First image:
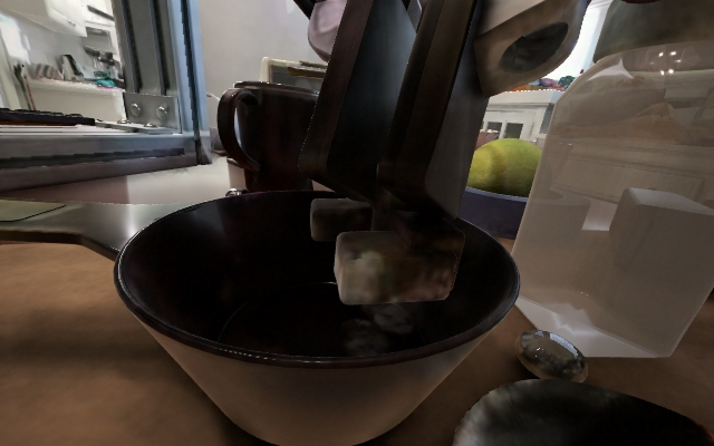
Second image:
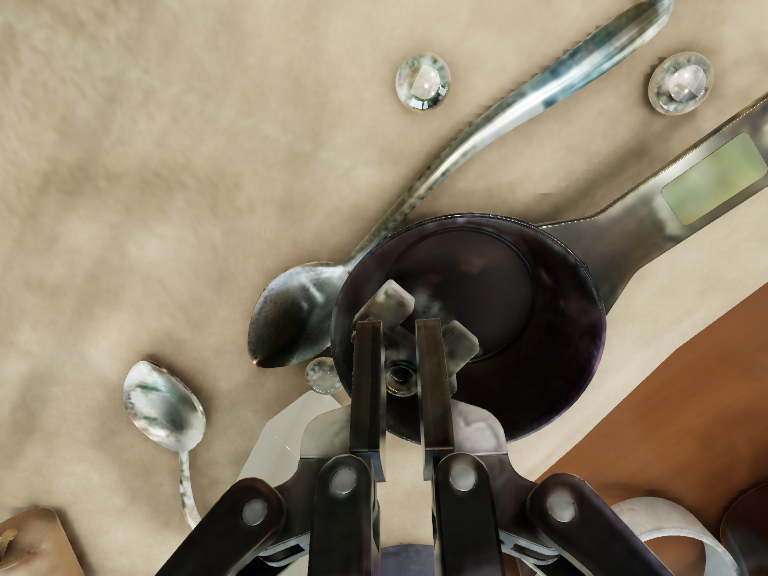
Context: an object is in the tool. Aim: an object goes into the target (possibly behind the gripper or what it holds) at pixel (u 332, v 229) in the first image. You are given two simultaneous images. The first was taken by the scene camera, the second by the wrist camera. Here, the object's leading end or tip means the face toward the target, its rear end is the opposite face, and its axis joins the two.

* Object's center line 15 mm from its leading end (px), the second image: (416, 356)
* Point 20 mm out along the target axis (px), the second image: (469, 381)
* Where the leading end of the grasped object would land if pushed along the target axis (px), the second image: (418, 331)
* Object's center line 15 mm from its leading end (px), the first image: (374, 187)
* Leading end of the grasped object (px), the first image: (367, 252)
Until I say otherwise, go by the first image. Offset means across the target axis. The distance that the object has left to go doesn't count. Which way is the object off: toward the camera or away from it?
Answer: Toward the camera, 13.5 mm.
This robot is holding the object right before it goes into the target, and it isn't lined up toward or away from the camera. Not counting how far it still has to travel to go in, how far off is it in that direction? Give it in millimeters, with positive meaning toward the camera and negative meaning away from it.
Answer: +13.5 mm
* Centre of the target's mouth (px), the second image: (464, 346)
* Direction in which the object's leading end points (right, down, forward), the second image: [0.11, -0.40, 0.91]
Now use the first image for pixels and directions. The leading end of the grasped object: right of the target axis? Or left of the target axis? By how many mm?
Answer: Right, 9.1 mm
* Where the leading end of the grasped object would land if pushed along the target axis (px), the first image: (366, 254)
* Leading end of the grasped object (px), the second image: (418, 332)
